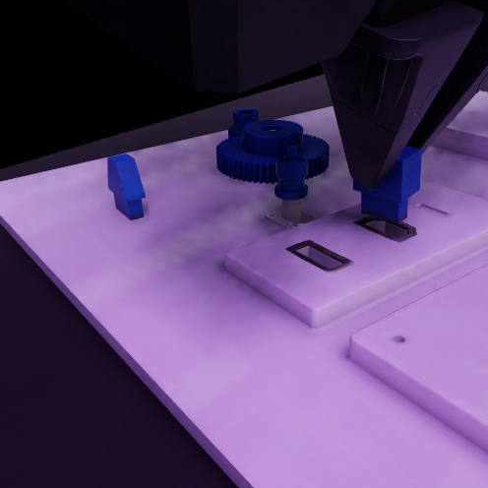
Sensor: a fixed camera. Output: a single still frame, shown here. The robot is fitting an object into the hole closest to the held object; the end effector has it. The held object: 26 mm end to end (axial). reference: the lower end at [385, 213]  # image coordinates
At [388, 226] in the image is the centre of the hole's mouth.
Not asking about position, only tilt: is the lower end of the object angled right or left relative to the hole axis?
right

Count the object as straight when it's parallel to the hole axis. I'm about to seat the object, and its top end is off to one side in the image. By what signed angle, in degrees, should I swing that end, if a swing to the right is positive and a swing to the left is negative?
5°

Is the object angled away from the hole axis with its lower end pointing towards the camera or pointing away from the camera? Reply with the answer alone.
away

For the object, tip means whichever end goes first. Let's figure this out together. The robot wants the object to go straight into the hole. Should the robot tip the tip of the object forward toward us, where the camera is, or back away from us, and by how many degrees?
Forward toward us, 7 degrees.

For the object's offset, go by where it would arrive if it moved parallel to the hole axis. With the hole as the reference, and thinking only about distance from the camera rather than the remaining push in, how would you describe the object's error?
Closer to the camera than the target

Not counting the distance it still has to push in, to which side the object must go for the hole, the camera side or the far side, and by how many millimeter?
To the far side, 2.4 mm.

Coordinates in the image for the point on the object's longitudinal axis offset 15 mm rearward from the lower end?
[385, 177]

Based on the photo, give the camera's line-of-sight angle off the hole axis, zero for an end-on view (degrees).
66°

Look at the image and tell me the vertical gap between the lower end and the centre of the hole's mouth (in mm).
6.4 mm

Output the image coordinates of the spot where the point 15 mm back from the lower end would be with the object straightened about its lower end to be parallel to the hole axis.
[389, 176]
